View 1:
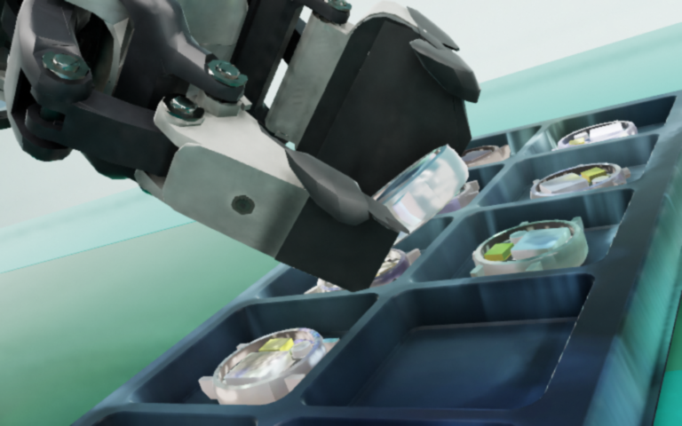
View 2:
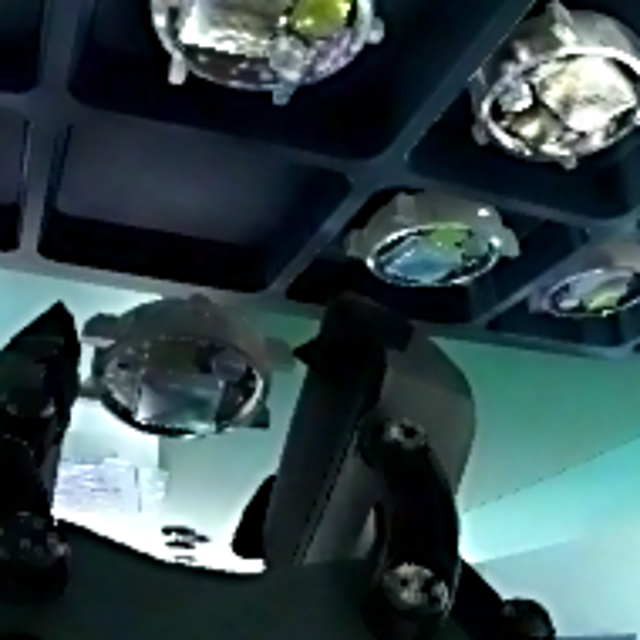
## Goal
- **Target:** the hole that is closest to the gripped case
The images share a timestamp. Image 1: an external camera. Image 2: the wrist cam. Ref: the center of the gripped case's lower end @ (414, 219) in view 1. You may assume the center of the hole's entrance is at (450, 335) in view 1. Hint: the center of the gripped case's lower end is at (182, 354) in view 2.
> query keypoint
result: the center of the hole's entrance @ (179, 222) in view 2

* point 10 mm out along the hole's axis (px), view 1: (439, 301)
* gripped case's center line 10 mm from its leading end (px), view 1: (389, 189)
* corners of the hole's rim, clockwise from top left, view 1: (397, 290), (597, 271), (536, 408), (292, 404)
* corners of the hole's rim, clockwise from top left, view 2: (61, 117), (361, 177), (261, 295), (36, 257)
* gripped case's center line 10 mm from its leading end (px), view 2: (180, 391)
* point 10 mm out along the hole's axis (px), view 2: (176, 261)
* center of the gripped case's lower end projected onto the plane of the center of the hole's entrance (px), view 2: (192, 222)
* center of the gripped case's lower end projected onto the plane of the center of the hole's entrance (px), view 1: (451, 330)

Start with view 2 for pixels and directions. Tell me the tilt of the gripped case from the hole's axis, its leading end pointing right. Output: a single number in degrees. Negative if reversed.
0

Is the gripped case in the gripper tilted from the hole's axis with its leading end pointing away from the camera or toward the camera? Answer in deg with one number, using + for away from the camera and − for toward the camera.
21

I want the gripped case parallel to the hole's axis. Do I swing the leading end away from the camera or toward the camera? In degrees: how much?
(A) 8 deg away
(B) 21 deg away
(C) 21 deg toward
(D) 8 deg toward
C

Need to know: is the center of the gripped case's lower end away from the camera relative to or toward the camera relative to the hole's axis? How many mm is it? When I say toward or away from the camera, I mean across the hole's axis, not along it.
0 mm

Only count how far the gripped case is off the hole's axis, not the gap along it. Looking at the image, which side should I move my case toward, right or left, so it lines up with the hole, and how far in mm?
Left, 3 mm

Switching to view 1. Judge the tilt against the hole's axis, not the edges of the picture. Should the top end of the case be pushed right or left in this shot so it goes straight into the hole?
Right.
